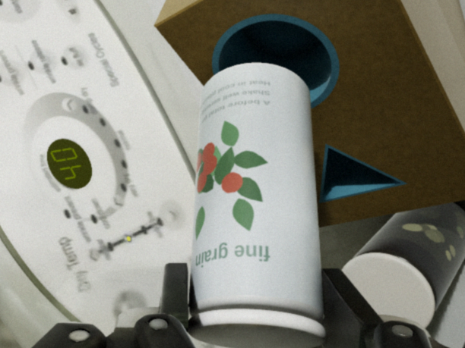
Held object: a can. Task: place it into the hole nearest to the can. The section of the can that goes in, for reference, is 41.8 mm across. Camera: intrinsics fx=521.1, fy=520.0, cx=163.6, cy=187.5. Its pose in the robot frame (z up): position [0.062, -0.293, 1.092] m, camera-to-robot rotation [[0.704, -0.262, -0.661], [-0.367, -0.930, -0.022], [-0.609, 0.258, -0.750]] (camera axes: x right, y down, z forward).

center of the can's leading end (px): (254, 95)
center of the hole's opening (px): (273, 69)
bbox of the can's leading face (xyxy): [201, 60, 308, 125]
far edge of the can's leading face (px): (246, 125)
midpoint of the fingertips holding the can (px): (249, 287)
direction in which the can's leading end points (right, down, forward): [0.09, -0.89, 0.45]
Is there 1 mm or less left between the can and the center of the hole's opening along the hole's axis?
no
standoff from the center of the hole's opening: 1.2 cm
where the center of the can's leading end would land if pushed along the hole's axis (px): (259, 76)
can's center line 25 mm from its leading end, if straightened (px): (242, 142)
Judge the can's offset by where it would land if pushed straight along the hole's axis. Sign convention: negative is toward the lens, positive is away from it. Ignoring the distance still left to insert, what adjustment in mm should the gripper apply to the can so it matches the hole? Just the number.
-5
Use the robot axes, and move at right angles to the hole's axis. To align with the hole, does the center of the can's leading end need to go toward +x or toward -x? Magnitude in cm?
0.7 cm +x
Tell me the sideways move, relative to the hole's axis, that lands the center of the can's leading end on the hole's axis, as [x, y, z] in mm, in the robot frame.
[6.7, 0.0, 0.0]
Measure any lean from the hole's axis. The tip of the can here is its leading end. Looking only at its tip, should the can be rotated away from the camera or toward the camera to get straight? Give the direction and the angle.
Away from the camera, 10.7°
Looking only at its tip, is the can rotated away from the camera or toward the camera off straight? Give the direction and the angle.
Toward the camera, 10.7°
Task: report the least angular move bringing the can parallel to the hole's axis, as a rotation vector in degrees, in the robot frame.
[-15, 0, 0]
